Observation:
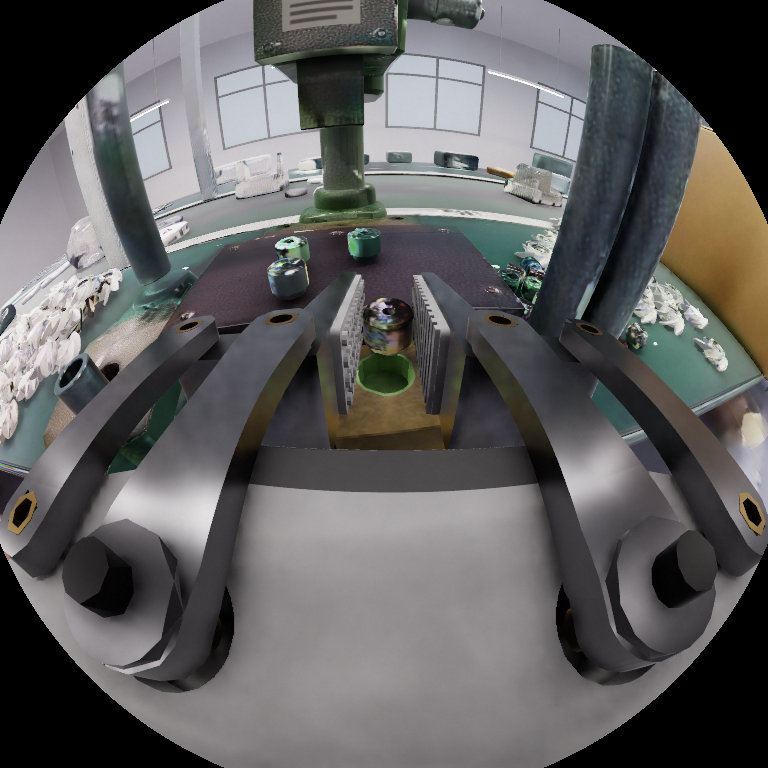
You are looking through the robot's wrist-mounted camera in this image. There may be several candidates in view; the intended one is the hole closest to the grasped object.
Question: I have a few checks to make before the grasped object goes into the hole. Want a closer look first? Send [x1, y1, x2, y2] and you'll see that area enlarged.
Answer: [290, 260, 450, 420]
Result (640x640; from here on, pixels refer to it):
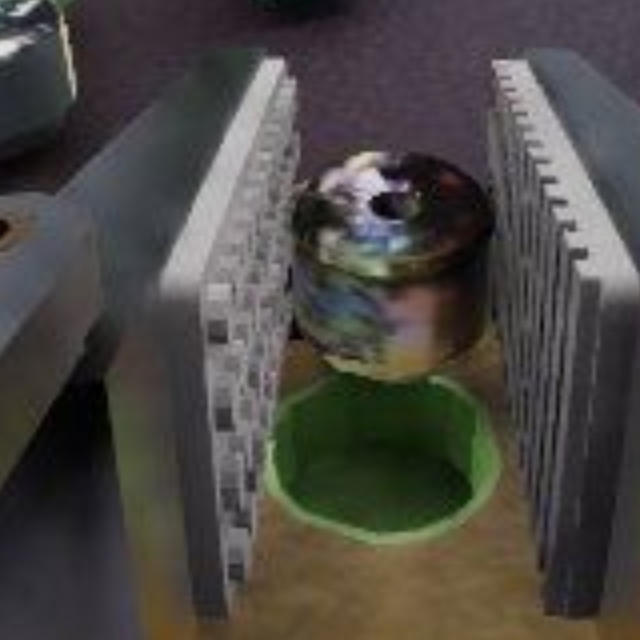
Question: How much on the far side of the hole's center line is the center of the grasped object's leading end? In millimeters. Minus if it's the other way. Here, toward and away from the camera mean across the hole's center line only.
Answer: +11
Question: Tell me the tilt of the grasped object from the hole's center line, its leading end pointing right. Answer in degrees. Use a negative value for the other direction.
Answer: 0
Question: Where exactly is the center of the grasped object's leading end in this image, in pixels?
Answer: (392, 340)
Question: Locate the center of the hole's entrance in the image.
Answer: (381, 447)
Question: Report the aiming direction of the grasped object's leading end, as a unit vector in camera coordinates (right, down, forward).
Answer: [0.00, 0.63, 0.78]
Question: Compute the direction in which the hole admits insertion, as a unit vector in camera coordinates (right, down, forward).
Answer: [0.00, 0.64, 0.77]
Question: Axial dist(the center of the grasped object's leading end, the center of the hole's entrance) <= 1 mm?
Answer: No
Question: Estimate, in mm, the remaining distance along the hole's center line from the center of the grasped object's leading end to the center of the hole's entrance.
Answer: 4 mm
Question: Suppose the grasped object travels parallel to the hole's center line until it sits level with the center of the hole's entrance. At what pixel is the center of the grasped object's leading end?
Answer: (391, 371)
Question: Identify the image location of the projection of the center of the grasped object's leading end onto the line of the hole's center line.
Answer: (381, 416)
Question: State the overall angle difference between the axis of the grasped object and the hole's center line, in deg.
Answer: 1
